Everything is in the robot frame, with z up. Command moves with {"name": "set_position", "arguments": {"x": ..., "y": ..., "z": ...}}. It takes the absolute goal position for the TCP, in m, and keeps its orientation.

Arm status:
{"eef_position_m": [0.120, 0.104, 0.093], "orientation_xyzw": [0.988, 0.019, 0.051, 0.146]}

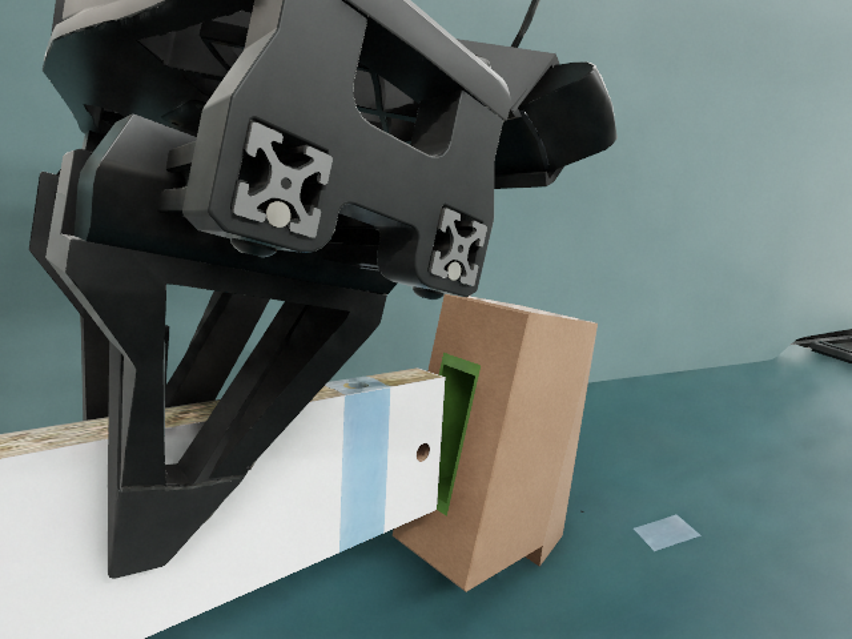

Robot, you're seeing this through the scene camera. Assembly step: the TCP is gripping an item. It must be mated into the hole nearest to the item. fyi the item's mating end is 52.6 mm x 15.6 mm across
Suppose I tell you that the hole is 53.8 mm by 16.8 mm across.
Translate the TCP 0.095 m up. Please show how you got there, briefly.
Now at [0.120, 0.104, 0.093]
Move by [0.000, 0.000, 0.095]
x: 0.120 + 0.000 = 0.120
y: 0.104 + 0.000 = 0.104
z: 0.093 + 0.095 = 0.188
=> {"name": "set_position", "arguments": {"x": 0.120, "y": 0.104, "z": 0.188}}
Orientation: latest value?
[0.988, 0.019, 0.051, 0.146]
